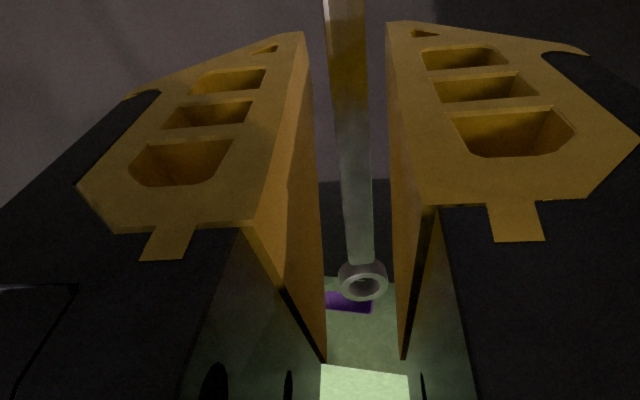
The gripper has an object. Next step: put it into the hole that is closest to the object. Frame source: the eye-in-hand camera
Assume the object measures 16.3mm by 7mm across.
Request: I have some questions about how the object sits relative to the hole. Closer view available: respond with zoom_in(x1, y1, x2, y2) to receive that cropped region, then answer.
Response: zoom_in(240, 130, 500, 390)
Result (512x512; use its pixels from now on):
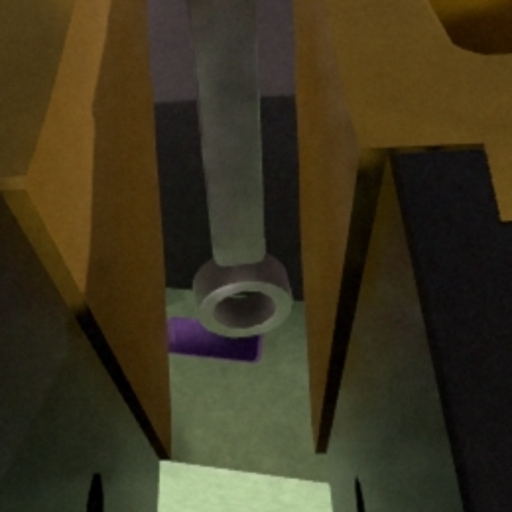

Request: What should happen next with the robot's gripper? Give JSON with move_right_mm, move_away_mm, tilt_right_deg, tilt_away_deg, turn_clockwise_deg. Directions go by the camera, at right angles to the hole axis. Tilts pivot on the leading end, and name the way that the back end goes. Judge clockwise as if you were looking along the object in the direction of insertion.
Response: {"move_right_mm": -5.7, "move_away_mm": 3.5, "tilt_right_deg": 2, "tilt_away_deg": 1, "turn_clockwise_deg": 14}

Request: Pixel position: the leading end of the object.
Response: (243,322)

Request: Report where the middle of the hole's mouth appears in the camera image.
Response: (212,339)

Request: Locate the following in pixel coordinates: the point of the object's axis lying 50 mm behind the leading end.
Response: (228,110)

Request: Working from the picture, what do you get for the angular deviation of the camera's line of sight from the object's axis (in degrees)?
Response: 34°

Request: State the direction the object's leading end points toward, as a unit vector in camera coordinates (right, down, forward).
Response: [0.11, 0.72, 0.68]

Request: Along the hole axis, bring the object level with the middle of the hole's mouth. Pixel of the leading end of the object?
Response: (244,354)

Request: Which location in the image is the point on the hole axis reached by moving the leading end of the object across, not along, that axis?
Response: (211,306)
